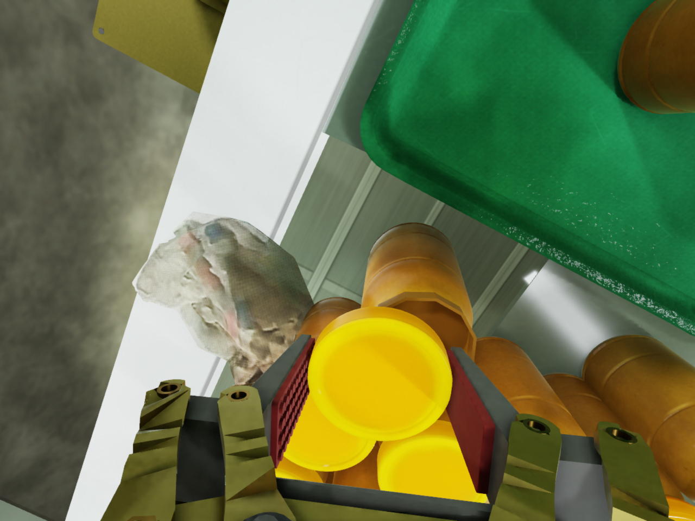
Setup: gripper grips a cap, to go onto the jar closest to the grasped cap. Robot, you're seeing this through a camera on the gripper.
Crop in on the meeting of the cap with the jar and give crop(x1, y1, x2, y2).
crop(200, 160, 530, 490)
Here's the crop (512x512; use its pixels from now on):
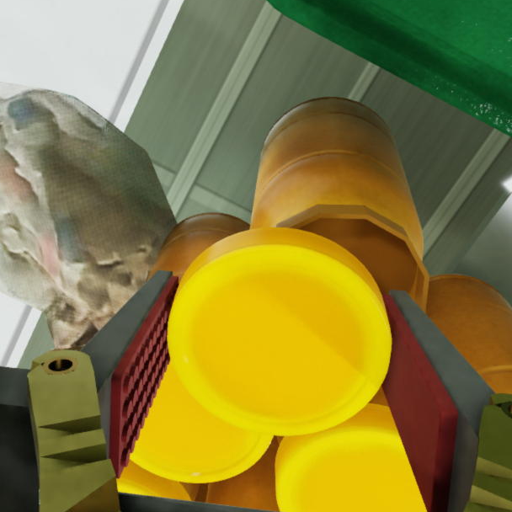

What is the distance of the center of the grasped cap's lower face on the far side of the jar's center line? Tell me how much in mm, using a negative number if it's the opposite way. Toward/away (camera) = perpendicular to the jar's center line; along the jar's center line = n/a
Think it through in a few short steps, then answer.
Leading end at (277, 323), jar at (338, 293)
Gap along the axis ≈ 12.6 mm
Pushed straight on, it lands at (277, 298)
Its miss has a component of 1.6 px away from the camera
Scale that way ≈ 2.94 px/mm
Offset = 1.6 / 2.94 = 0.5 mm
So: 0.5
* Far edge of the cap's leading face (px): (287, 408)
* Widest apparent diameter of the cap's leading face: 213 px
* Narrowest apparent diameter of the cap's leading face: 180 px
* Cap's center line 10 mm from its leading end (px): (276, 347)
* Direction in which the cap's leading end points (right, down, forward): [0.11, -0.30, 0.95]
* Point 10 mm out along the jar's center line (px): (342, 312)
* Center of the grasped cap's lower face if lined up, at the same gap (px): (343, 318)
